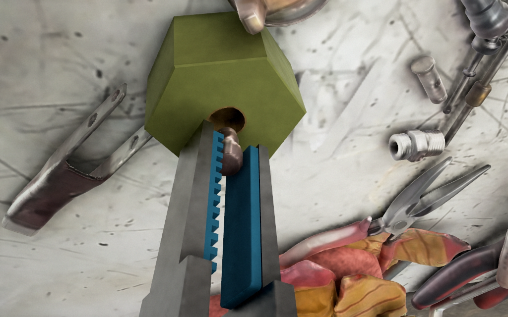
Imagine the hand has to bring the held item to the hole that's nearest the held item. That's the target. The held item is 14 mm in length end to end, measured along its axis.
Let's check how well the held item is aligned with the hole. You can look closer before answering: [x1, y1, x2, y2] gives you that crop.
[170, 80, 270, 180]
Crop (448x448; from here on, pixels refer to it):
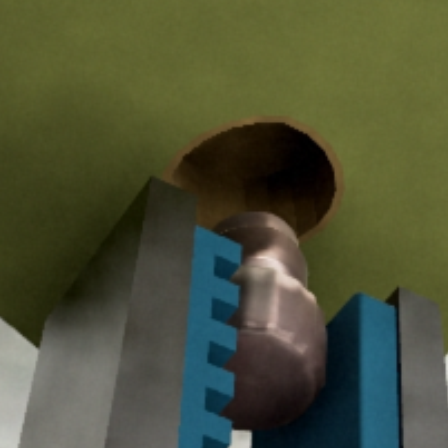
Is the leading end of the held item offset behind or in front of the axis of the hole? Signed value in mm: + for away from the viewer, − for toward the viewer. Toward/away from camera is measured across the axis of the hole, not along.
2
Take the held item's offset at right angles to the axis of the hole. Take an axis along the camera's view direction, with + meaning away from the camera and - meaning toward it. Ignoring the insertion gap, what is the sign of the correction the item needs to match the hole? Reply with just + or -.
-
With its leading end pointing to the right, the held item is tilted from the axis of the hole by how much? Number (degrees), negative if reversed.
7
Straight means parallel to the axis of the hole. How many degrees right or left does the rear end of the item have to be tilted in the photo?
7° right.
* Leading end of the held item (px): [252, 244]
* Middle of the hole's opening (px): [254, 187]
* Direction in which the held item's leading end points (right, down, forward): [-0.01, -0.74, 0.67]
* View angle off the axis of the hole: 43°
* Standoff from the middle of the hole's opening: 4 mm
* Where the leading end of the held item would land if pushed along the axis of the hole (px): [247, 204]
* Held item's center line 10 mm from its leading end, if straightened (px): [265, 341]
